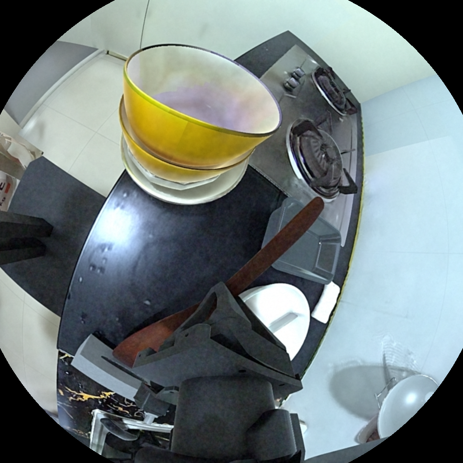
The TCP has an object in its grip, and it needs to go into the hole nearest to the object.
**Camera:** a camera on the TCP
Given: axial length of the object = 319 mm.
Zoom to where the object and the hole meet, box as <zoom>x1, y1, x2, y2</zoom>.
<zoom>0, 170, 250, 420</zoom>
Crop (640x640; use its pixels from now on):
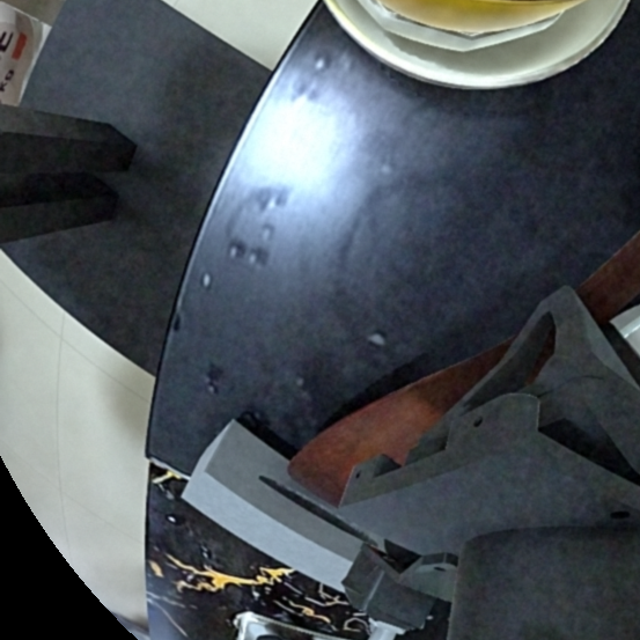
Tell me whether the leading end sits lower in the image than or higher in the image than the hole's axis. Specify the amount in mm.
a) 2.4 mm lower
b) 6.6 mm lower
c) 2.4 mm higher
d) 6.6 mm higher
a
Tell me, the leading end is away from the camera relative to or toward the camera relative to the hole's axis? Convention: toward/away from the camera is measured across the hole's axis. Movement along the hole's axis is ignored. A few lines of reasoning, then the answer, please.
Leading end at (335, 507), hole at (320, 511)
Gap along the axis ≈ 8.6 mm
Pushed straight in, it lands at (328, 511)
Its miss has a component of 5.4 px away from the camera
Scale that way ≈ 1.3 px/mm
Offset = 5.4 / 1.3 = 4.2 mm
So: Away
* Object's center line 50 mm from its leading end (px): (384, 473)
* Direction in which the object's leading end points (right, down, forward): [-0.73, 0.68, -0.03]
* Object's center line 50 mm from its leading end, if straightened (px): (385, 474)
